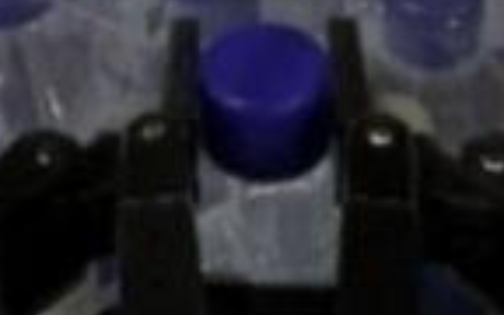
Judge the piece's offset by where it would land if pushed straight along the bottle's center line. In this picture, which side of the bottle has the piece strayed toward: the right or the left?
It has strayed toward the left.

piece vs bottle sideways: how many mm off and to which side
2.7 mm, left

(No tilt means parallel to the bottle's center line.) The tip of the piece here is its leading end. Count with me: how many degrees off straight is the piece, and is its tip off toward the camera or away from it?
3.7 degrees, toward the camera.

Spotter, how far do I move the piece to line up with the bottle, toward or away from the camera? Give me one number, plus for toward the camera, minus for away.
+1.9 mm

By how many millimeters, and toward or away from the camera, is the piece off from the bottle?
1.9 mm away from the camera.
